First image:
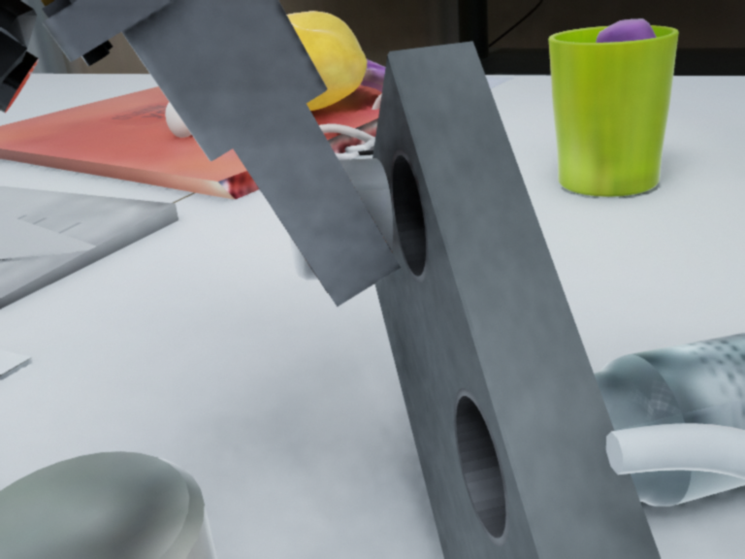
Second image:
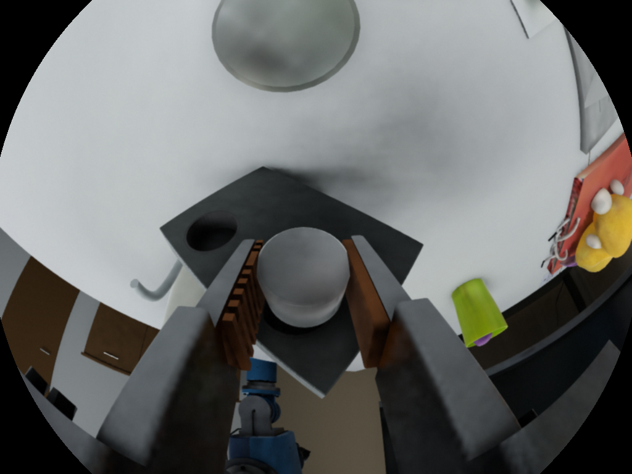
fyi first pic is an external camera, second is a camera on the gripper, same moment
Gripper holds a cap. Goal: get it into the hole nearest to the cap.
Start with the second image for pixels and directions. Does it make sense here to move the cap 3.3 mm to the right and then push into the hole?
No. That move goes the wrong way. Tilt the cap's tail end 6° away from the viewer, pivoting on its leading end. Shift the cap 3.3 mm to the left. Then guide it straight in.
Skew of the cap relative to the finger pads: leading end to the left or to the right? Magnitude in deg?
Left, 1°
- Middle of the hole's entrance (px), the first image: [408, 216]
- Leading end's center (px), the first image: [377, 217]
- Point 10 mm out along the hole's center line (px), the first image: [364, 223]
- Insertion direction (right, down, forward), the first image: [0.97, -0.17, 0.17]
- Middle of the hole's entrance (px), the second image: [295, 299]
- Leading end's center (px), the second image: [304, 290]
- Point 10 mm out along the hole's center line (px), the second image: [294, 285]
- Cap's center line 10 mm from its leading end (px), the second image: [303, 276]
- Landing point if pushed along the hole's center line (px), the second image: [304, 298]
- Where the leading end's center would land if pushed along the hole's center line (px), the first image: [404, 212]
